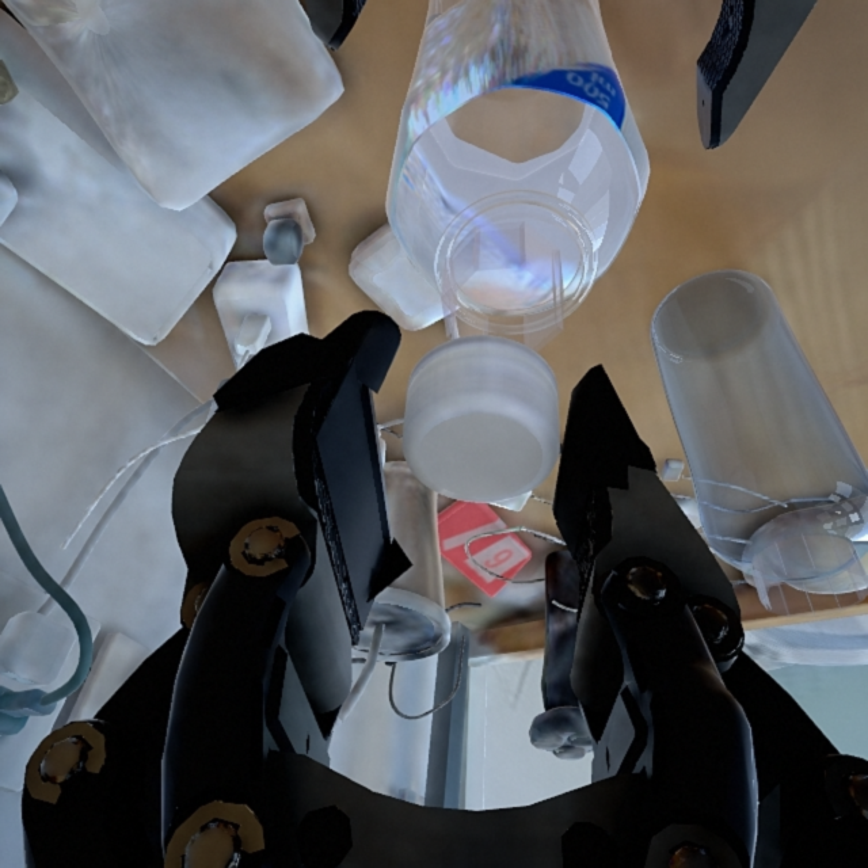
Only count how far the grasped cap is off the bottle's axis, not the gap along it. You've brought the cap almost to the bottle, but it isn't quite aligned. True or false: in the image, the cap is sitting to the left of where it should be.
True

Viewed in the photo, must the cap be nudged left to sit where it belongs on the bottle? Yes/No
No

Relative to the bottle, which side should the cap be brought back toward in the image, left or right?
Right

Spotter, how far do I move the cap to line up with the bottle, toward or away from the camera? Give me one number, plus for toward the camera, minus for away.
+14 mm

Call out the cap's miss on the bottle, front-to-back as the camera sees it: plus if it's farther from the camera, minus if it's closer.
+14 mm
